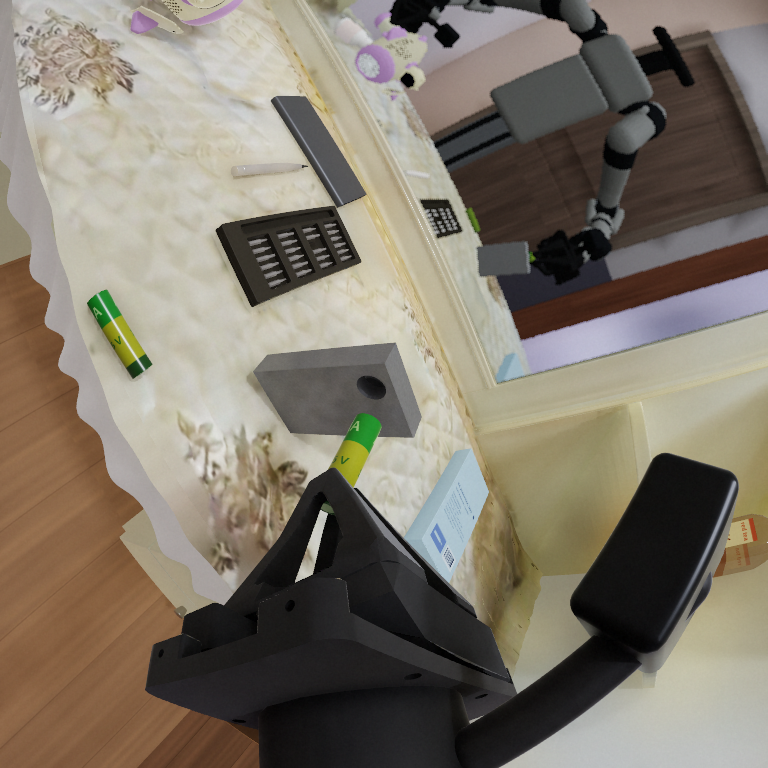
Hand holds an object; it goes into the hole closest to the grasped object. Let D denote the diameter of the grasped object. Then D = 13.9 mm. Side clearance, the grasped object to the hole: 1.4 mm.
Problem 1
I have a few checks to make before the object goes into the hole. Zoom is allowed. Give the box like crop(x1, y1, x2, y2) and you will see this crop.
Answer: crop(300, 340, 470, 510)
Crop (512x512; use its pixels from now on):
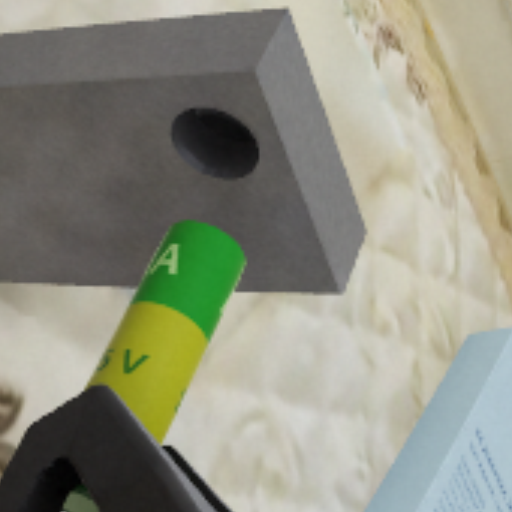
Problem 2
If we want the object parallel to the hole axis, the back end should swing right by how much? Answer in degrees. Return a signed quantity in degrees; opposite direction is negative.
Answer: 0
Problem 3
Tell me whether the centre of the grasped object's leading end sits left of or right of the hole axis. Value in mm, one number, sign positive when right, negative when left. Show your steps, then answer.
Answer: Leading end at (208,243), hole at (214,144)
Gap along the axis ≈ 22.6 mm
Pushed straight in, it lands at (253,153)
Its miss has a component of 38.6 px right
Scale that way ≈ 5.65 px/mm
Offset = 38.6 / 5.65 = 6.8 mm
Answer: 6.8
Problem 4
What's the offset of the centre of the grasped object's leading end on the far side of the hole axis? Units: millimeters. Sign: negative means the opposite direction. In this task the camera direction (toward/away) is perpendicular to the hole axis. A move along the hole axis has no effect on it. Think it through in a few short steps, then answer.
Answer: Leading end at (208,243), hole at (214,144)
Gap along the axis ≈ 22.6 mm
Pushed straight in, it lands at (253,153)
Its miss has a component of 9.8 px towards the camera
Scale that way ≈ 3.85 px/mm
Offset = 9.8 / 3.85 = 2.5 mm
Answer: -2.5
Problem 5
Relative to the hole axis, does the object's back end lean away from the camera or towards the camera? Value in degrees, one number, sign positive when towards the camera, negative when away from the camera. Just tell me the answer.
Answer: -5
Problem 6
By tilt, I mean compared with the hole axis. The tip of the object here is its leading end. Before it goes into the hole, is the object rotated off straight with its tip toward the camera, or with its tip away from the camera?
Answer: It's rotated with its tip toward the camera.
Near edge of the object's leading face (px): (220,221)
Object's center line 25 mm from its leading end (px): (148,364)
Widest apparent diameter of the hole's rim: 95 px
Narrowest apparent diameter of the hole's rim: 64 px
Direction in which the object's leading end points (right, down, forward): [0.35, -0.69, 0.64]
